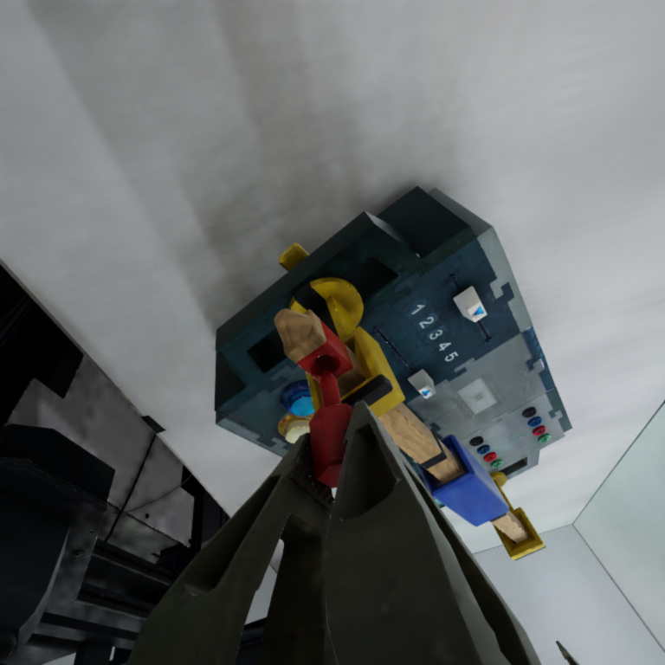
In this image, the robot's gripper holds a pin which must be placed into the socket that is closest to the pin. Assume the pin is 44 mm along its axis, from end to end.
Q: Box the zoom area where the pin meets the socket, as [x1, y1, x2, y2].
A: [280, 340, 380, 440]
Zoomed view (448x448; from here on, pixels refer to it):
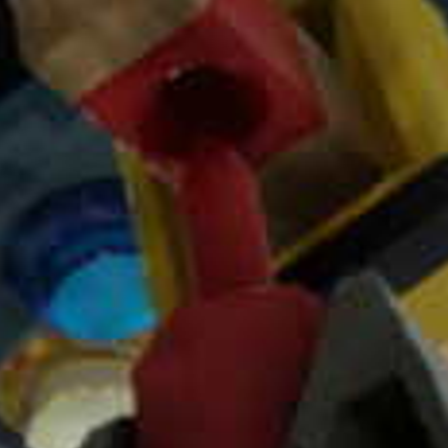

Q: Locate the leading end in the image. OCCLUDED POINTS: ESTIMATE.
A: [209, 146]

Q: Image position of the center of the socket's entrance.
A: [203, 114]

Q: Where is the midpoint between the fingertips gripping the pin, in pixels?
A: [263, 400]

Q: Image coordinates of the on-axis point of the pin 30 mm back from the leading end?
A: [258, 434]

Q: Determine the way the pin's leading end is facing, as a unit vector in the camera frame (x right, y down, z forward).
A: [-0.14, -0.65, 0.74]

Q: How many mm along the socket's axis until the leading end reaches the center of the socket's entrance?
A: 2.2 mm

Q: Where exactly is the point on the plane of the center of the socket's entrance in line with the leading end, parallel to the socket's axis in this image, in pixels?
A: [205, 130]

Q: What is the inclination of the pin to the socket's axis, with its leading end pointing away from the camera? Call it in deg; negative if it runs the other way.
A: -1

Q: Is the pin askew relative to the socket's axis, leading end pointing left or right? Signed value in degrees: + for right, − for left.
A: 5

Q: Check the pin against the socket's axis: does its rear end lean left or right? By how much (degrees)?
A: left, 5°

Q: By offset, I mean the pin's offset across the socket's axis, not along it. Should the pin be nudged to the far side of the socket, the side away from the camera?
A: No

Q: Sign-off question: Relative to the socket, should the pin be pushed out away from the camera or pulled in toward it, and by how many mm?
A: In toward the camera, 2.1 mm
